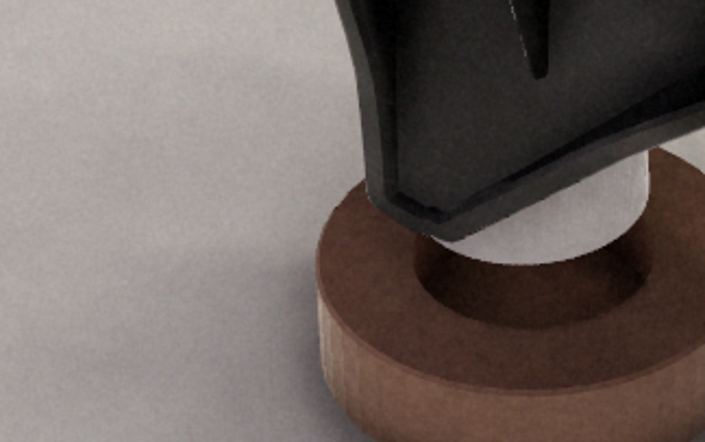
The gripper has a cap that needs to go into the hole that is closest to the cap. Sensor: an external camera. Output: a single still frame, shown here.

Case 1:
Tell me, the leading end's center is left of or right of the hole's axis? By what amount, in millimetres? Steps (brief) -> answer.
Leading end at (531, 194), hole at (533, 251)
Gap along the axis ≈ 5.8 mm
Pushed straight in, it lands at (531, 230)
Its miss has a component of 0.7 px left
Scale that way ≈ 7.79 px/mm
Offset = 0.7 / 7.79 = 0.1 mm
Answer: left, 0.1 mm
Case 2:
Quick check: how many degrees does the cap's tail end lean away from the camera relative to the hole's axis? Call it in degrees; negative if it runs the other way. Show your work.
If it were straight, the cap would be seen about 53° from end-on
It's seen about 54° from end-on
Its tail end leans 54 - 53 = 1° farther from the camera, so its leading end points closer to the camera
Answer: +1
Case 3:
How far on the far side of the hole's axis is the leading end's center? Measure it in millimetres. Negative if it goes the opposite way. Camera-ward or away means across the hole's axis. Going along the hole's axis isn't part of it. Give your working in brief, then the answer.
Leading end at (531, 194), hole at (533, 251)
Gap along the axis ≈ 5.8 mm
Pushed straight in, it lands at (531, 230)
Its miss has a component of 21.4 px farther from the camera
Scale that way ≈ 4.79 px/mm
Offset = 21.4 / 4.79 = 4.5 mm
Answer: +4.5
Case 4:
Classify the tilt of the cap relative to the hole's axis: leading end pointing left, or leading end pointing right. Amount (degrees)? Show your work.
Leading end at (531, 194)
10 mm back along its center line: (526, 130)
If it were straight, that would be at (529, 131)
The difference has a component of 3.4 px left
At about 7.92 px/mm, that's 3.4 / 7.92 = 0.4 mm
Its tail end leans asin(0.4 / 10) = 2° that way, so its leading end points right
Answer: right, 2°
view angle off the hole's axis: 52°
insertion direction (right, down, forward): [0.07, 0.76, 0.65]
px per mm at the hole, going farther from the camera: 4.8
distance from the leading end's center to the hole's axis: 4.5 mm
